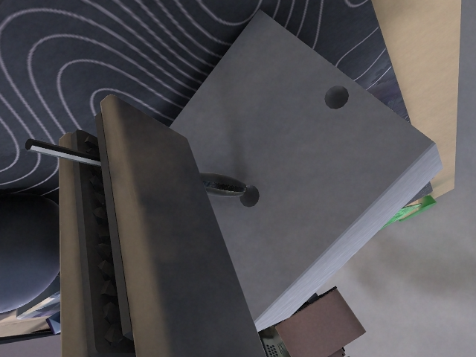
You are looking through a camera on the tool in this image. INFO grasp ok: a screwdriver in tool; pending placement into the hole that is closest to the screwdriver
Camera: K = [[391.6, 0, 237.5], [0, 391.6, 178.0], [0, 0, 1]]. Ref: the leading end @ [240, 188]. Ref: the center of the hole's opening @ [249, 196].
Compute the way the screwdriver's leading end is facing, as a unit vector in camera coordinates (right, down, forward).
[0.49, 0.11, 0.86]

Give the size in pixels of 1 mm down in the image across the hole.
2.9

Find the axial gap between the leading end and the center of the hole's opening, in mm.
1.8 mm

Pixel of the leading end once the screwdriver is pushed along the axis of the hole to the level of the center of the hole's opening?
[243, 189]

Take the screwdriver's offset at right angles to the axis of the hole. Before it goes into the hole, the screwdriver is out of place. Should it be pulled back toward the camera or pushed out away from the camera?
Pulled back

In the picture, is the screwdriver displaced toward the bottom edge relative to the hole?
No

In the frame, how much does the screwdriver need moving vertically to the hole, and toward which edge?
1.8 mm, toward the bottom edge

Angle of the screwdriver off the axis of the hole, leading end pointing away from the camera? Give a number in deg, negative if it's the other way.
0

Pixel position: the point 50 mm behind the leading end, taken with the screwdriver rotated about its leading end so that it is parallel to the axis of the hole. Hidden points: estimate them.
[138, 167]

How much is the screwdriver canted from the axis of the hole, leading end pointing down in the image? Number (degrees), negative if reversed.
-1

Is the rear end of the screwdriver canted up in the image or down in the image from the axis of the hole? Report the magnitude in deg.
Down, 1°

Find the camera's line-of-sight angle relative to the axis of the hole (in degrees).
29°

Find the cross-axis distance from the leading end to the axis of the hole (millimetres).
3.5 mm
